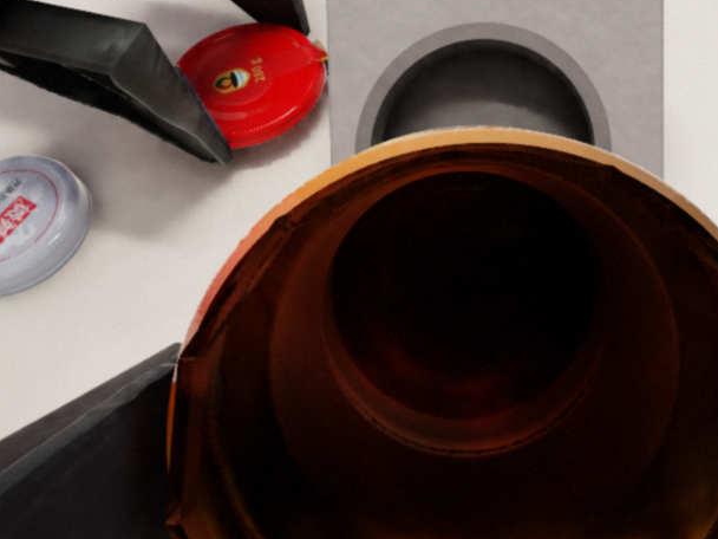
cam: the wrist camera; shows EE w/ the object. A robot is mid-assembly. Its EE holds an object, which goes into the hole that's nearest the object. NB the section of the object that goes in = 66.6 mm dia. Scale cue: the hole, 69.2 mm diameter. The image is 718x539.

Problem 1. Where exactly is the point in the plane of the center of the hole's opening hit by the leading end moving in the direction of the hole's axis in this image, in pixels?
[476, 276]
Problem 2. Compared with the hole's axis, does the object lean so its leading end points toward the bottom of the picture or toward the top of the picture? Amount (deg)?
2° up
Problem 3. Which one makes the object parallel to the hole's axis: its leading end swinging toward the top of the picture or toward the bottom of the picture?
Down
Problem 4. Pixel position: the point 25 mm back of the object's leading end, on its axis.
[464, 302]
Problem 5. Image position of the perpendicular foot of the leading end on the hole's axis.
[467, 141]
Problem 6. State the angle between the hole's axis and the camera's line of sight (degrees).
6
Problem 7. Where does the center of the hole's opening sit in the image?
[480, 153]
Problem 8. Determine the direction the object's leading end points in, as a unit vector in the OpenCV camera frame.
[-0.01, -0.11, 0.99]
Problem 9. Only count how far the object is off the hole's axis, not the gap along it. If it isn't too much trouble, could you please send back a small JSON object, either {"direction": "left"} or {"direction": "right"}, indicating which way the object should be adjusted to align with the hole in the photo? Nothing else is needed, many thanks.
{"direction": "right"}
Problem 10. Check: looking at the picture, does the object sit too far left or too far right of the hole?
Too far left
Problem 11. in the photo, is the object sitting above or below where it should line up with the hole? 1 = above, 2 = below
2
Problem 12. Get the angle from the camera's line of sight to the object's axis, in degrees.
7
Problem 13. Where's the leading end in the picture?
[462, 288]
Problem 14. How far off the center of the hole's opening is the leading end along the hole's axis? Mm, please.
Unclear when looking along the axis: roughly 30 to 56 mm. A side view would settle it.
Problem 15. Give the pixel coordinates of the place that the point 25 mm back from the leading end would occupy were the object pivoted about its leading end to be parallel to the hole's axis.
[451, 298]
